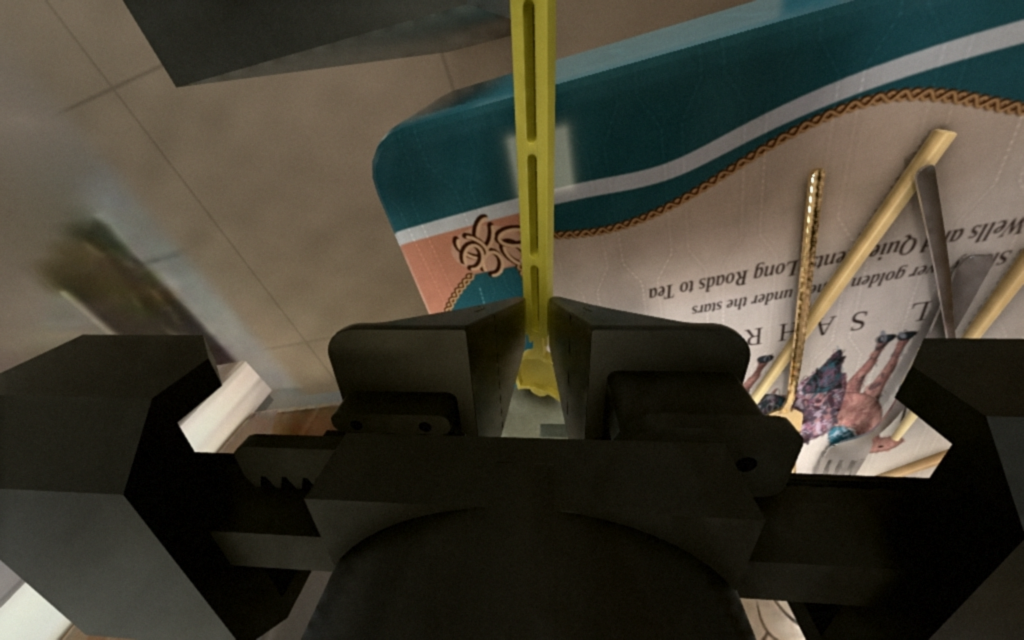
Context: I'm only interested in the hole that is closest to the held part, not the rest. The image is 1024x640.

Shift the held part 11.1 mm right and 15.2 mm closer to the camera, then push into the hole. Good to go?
No. Tilt the held part's back end 4° left, pivoting on its leading end. Roll it 18° counterclockwise, as seen from its back end. Then make that move, and push it straight in.
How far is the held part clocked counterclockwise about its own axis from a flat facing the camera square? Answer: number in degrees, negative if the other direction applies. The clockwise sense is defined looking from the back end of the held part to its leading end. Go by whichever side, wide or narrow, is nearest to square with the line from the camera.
-22
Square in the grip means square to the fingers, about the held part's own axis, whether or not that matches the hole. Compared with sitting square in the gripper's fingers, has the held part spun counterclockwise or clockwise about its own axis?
clockwise
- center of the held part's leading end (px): (540, 392)
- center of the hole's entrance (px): (569, 430)
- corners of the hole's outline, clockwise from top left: (540, 423), (599, 424), (601, 438), (539, 437)
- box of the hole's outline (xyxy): [539, 423, 601, 438]
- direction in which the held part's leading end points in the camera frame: [0.06, 0.80, 0.60]
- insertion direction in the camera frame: [0.13, 0.80, 0.58]
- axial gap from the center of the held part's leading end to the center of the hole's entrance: 8.3 mm
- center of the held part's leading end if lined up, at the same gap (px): (568, 417)
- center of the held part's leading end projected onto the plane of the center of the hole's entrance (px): (541, 404)
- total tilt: 4°
